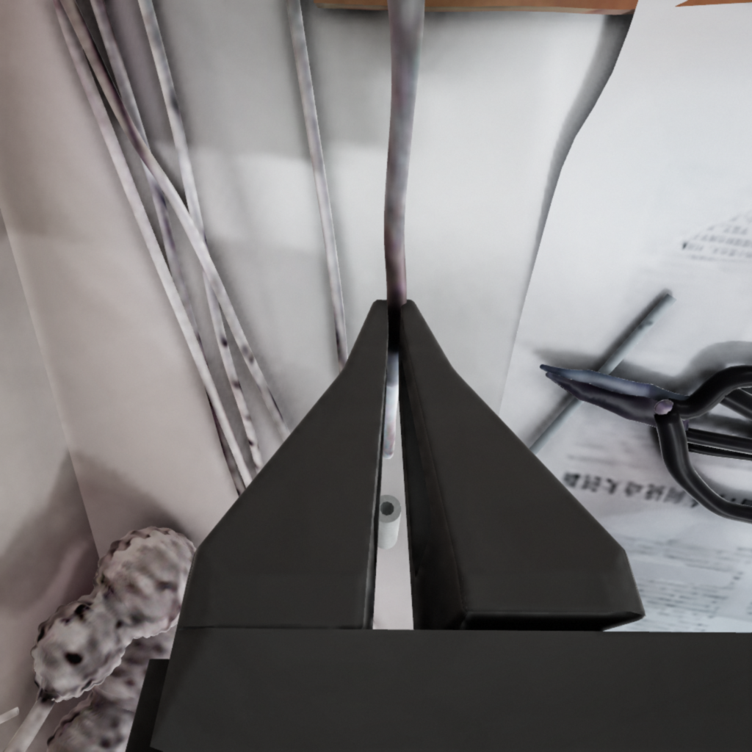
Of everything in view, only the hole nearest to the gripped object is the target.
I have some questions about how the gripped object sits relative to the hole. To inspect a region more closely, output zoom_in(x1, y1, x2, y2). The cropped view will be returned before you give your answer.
zoom_in(320, 400, 440, 520)
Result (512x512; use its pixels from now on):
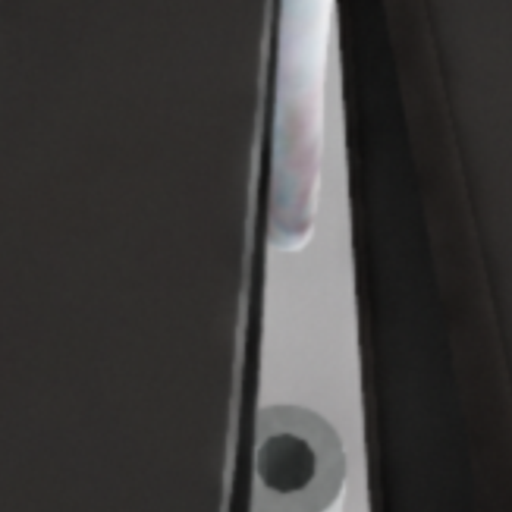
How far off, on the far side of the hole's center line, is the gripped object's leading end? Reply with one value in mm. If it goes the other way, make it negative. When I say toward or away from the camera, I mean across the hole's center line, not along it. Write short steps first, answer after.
Leading end at (287, 228), hole at (285, 462)
Gap along the axis ≈ 37.0 mm
Pushed straight in, it lands at (279, 378)
Its miss has a component of 83.5 px away from the camera
Scale that way ≈ 9.15 px/mm
Offset = 83.5 / 9.15 = 9.1 mm
So: 9.1
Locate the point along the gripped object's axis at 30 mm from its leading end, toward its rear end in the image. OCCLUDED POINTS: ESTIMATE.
(291, 59)
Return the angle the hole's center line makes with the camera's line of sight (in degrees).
19°
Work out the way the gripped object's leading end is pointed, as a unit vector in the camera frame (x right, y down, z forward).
[0.01, 0.59, 0.81]
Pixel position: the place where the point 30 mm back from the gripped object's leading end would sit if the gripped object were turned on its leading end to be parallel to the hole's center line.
(296, 62)
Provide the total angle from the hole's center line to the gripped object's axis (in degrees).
1°
